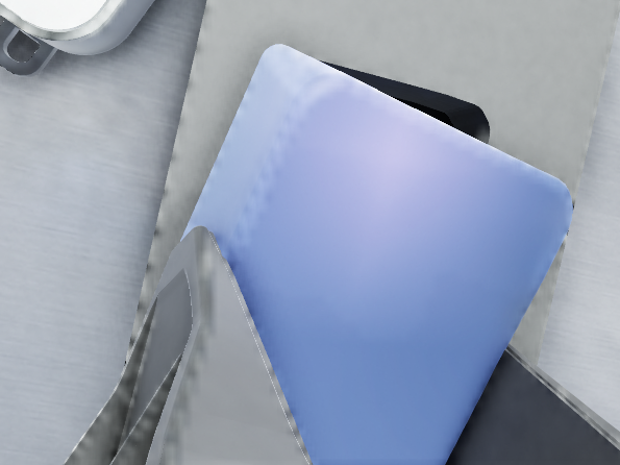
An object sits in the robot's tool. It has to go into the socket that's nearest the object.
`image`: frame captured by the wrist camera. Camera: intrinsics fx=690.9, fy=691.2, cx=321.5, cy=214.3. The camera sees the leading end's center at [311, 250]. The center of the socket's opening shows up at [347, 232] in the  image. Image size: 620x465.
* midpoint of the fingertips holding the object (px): [332, 285]
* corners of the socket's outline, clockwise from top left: [260, 42], [496, 108], [427, 406], [187, 365]
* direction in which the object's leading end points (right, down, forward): [-0.34, -0.29, 0.89]
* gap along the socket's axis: 11.6 mm
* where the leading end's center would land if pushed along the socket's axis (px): [302, 245]
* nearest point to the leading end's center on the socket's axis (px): [360, 236]
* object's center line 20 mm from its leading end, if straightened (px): [332, 262]
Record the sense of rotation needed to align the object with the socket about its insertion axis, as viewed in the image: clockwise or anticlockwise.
anticlockwise
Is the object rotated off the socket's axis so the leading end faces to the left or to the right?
left
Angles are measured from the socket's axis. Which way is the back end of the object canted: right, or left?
It's canted right.
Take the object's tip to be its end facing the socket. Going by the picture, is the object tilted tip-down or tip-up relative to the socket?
tip-up
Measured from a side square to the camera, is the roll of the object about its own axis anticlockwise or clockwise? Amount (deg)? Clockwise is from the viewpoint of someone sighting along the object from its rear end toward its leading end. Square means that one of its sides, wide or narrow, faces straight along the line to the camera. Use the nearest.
23.0° anticlockwise
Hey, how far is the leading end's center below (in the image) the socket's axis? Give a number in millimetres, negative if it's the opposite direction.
2.8
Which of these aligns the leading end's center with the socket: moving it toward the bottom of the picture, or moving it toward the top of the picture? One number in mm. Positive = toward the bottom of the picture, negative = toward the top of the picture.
-2.8
